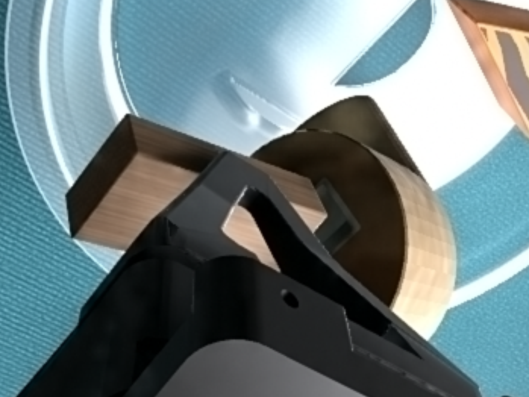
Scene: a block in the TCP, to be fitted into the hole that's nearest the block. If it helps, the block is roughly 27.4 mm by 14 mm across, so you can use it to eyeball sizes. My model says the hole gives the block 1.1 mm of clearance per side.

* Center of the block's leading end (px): (288, 232)
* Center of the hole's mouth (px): (300, 241)
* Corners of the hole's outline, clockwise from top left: (249, 253), (322, 183), (354, 228), (277, 302)
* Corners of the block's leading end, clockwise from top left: (310, 177), (329, 215), (267, 288), (251, 247)
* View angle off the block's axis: 50°
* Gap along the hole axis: 6.8 mm
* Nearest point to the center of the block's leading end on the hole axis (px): (288, 238)
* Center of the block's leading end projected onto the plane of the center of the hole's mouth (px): (301, 235)
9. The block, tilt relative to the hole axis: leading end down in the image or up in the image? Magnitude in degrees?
Down, 1°
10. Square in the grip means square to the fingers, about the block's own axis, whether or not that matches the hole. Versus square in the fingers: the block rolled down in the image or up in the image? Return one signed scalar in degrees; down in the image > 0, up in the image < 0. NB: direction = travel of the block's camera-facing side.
0
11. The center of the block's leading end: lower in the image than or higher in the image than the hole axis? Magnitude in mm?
Higher, 1.6 mm
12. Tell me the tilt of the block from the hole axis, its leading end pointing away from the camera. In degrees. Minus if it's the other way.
-19
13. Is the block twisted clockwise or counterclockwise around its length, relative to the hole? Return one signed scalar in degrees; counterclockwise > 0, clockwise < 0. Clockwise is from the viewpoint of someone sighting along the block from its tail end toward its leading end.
-1
